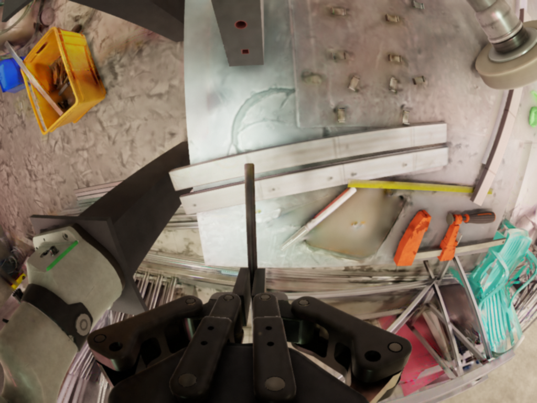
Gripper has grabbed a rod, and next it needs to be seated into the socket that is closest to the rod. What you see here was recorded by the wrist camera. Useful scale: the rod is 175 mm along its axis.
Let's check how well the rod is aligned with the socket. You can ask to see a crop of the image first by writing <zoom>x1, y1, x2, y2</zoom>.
<zoom>100, 0, 370, 270</zoom>
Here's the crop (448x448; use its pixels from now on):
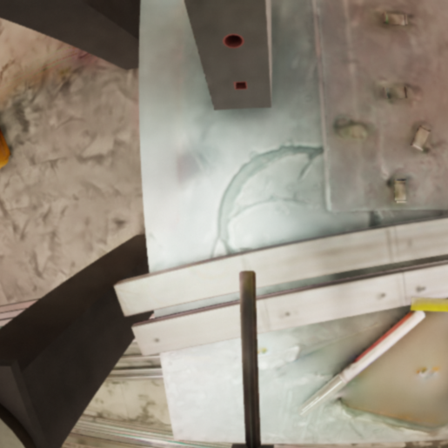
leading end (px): [247, 271]
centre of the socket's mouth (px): [233, 41]
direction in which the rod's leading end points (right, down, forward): [-0.02, -0.99, -0.12]
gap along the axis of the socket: 112.2 mm
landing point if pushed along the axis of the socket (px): [251, 45]
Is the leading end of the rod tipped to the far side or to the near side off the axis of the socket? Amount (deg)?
near side, 11°
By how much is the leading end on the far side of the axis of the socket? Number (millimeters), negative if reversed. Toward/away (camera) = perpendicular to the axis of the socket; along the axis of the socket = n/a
2.8
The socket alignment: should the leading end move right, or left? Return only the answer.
left
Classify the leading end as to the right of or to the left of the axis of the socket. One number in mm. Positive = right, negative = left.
8.7
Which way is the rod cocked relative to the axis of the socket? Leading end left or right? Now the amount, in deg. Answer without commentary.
left, 2°
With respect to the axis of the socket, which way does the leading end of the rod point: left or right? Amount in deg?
left, 2°
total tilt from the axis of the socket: 11°
